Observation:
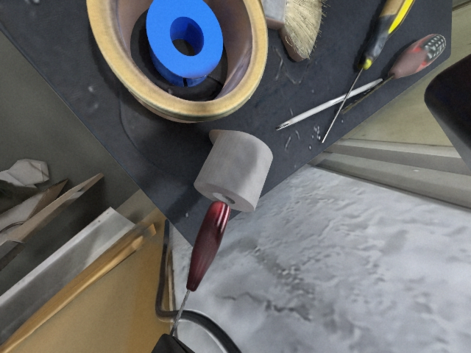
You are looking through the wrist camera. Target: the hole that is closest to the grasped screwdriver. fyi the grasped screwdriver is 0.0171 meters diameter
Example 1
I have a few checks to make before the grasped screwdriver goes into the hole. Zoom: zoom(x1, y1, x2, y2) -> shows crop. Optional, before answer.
zoom(150, 180, 270, 300)
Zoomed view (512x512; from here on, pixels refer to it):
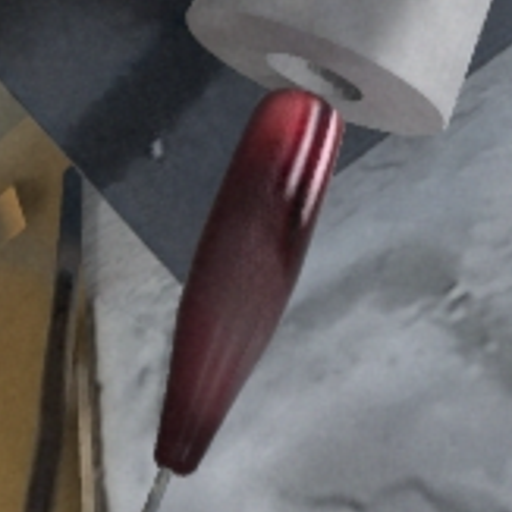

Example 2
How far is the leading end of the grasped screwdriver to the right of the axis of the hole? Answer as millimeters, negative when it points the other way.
0.4

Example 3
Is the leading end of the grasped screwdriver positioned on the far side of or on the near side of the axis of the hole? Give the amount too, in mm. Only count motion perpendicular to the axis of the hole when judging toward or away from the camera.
Unclear from this view: somewhere between 4.0 mm to the near side and 7.0 mm to the far side. I'd look again from closer, or from another side.

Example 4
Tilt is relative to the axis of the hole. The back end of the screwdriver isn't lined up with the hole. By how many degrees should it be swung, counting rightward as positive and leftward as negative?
-2°

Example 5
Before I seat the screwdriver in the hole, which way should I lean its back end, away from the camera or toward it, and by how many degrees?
Away from the camera, by 20 degrees.

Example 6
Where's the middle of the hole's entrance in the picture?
(314, 77)

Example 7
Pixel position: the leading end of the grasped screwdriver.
(304, 106)

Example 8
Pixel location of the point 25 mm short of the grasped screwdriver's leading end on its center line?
(257, 233)

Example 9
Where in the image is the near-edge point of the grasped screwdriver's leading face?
(312, 85)

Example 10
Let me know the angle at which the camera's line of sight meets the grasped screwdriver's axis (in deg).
58

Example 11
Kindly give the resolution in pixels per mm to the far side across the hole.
1.4

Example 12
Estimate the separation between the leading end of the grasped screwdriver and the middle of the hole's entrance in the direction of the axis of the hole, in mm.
4.7

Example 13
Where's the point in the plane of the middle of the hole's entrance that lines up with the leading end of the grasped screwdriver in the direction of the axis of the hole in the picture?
(314, 82)

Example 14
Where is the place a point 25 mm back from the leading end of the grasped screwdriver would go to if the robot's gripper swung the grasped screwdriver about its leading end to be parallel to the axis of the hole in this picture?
(246, 241)
